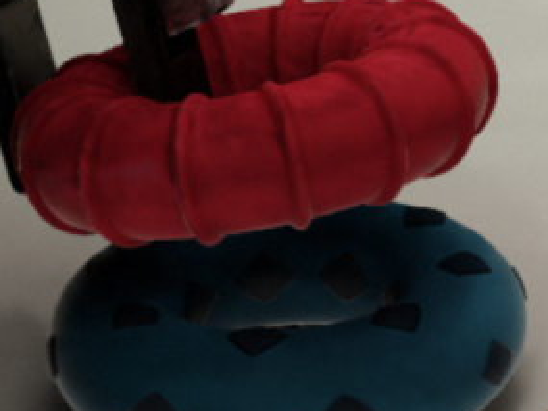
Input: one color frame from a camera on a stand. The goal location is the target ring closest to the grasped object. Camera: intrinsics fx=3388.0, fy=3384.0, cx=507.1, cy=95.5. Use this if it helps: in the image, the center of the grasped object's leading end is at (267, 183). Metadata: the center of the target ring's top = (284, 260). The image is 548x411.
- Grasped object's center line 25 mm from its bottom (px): (243, 63)
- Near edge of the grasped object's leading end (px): (269, 243)
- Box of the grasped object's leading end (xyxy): [64, 119, 470, 253]
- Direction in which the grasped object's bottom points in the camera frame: [0.17, 0.95, 0.26]
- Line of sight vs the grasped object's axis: 74 deg
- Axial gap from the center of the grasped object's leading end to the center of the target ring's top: 18 mm
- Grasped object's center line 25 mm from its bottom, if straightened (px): (259, 64)
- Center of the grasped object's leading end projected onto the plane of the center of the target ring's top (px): (273, 265)
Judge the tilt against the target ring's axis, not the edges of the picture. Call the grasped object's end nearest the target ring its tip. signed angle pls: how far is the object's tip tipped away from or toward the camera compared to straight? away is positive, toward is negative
-5°
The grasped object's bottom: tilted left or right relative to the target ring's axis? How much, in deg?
Right, 7 deg
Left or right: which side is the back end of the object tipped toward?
Left
